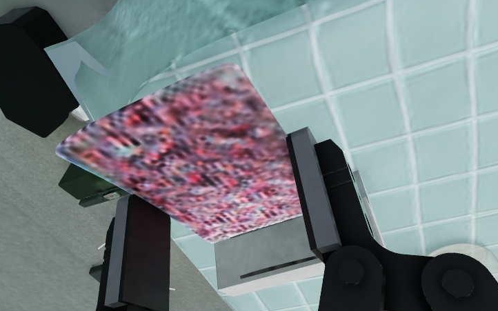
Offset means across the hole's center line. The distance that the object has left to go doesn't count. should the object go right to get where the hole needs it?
no
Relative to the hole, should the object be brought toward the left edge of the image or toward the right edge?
It should be brought toward the left edge.
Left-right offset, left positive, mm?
-17.0 mm
